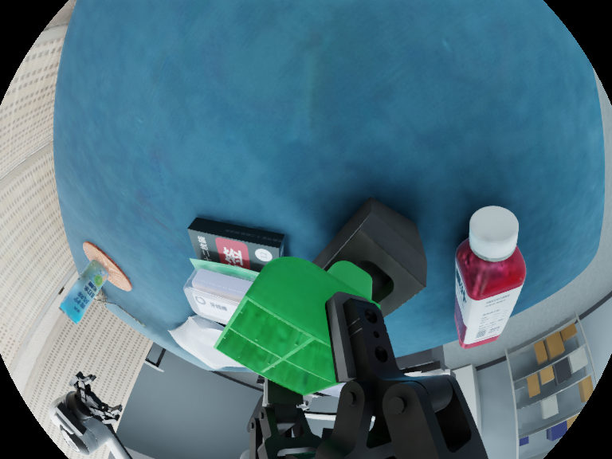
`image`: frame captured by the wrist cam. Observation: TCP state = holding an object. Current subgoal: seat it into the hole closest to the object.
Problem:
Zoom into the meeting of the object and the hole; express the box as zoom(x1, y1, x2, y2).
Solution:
zoom(240, 210, 440, 410)
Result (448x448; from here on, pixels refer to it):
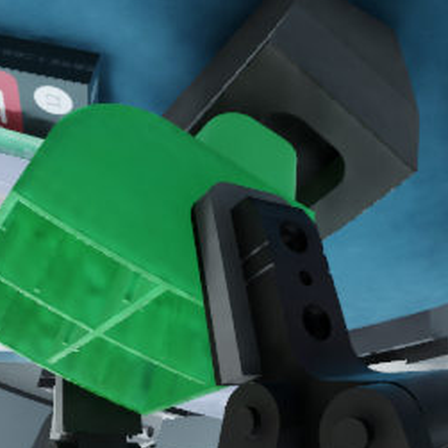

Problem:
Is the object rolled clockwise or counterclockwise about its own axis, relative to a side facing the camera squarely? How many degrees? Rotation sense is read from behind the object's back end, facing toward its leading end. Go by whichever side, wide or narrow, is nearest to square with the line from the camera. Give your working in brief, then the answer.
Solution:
Across its leading end, its midline runs from (167, 165) to (244, 211)
Square to the camera, that would run from (161, 178) to (252, 199)
So it's rolled about 25° clockwise
=> clockwise, 25 degrees
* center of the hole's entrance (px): (252, 194)
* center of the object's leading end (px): (206, 189)
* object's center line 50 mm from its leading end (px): (168, 334)
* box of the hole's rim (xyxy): [174, 112, 344, 257]
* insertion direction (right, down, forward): [0.46, -0.35, 0.82]
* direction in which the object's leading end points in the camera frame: [0.25, -0.46, 0.85]
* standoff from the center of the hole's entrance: 4.7 mm
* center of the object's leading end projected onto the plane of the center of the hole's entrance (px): (212, 180)
